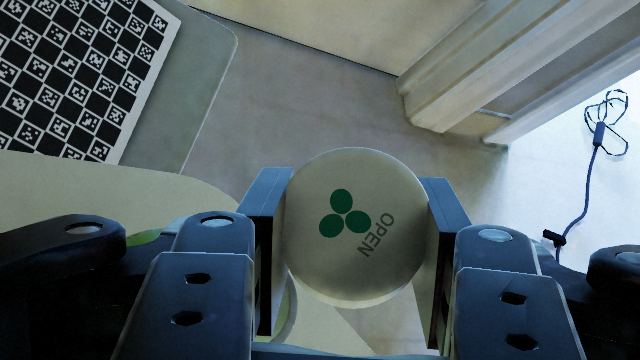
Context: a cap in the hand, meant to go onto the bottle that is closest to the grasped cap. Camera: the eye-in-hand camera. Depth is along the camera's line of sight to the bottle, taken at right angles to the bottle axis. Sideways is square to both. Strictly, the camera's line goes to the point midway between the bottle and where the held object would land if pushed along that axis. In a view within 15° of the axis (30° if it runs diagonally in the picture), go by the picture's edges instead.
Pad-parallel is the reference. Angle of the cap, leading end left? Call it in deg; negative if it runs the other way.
0
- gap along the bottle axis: 17 mm
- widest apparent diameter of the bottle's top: 117 px
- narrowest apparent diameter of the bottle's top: 107 px
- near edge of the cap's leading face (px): [293, 277]
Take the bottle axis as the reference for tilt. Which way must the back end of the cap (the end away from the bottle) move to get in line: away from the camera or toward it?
Away from the camera
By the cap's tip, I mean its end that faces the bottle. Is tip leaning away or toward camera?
away
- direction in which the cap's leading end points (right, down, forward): [0.03, 0.28, 0.96]
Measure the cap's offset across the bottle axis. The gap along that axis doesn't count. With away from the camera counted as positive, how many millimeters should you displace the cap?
-21 mm
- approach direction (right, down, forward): [-0.45, 0.35, 0.82]
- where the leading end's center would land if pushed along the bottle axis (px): [317, 257]
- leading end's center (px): [352, 237]
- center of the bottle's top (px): [246, 299]
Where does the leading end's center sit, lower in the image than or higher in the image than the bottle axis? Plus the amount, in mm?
0 mm
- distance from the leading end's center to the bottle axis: 21 mm
